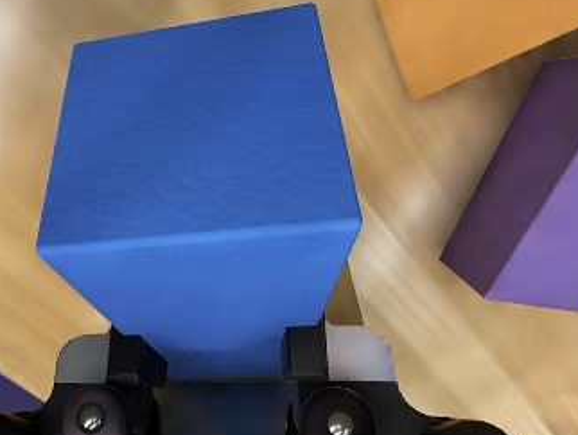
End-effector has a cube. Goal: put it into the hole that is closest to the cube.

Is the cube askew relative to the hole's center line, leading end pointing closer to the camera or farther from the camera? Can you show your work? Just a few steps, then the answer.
Leading end at (227, 320)
50 mm back along its center line: (208, 227)
If it were straight, that would be at (204, 181)
The difference has a component of 38.7 px closer to the camera
At about 2.94 px/mm, that's 38.7 / 2.94 = 13.2 mm
Its rear end leans asin(13.2 / 50) = 15° that way, so its leading end points farther from the camera
Answer: Farther
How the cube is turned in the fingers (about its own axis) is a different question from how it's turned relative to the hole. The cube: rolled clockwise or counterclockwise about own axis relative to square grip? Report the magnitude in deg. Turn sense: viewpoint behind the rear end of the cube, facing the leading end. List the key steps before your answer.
Across its leading end, its midline runs from (171, 323) to (286, 316)
Square in the fingers, that would run from (171, 321) to (286, 318)
So it's rolled about 2° counterclockwise
Answer: Counterclockwise, 2°
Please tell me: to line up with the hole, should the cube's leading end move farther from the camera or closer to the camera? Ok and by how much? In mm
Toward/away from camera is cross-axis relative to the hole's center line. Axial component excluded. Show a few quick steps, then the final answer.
Leading end at (227, 320), hole at (230, 323)
Gap along the axis ≈ 5.5 mm
Pushed straight in, it lands at (229, 329)
Its miss has a component of 5.8 px closer to the camera
Scale that way ≈ 2.41 px/mm
Offset = 5.8 / 2.41 = 2.4 mm
Answer: Farther, 2.4 mm
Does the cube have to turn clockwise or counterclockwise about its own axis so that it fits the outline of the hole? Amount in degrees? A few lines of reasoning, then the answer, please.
Across its leading end, its midline runs from (171, 323) to (286, 316)
Matched to the hole, that would run from (171, 321) to (286, 318)
So it's rolled about 2° counterclockwise
Answer: Clockwise, 2°
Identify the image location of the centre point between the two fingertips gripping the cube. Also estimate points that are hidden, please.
(217, 222)
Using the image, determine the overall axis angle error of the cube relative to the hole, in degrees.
15°
